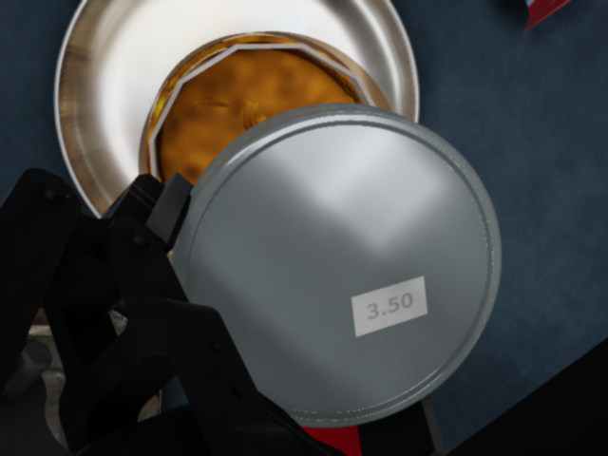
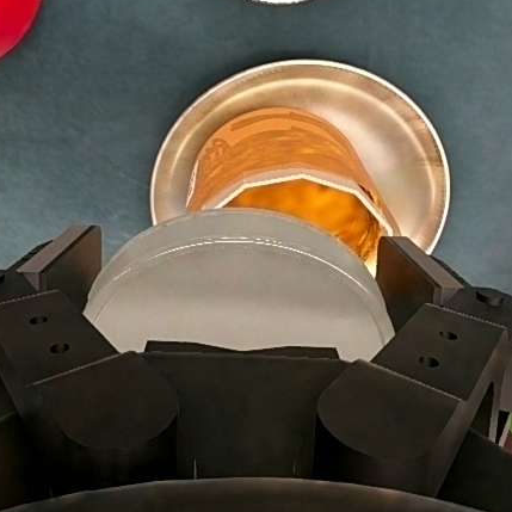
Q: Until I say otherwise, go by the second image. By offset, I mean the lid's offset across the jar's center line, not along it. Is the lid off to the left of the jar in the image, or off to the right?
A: It's off to the left.
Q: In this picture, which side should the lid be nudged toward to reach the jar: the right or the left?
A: It should be nudged toward the right.
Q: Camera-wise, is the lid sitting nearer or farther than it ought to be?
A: nearer
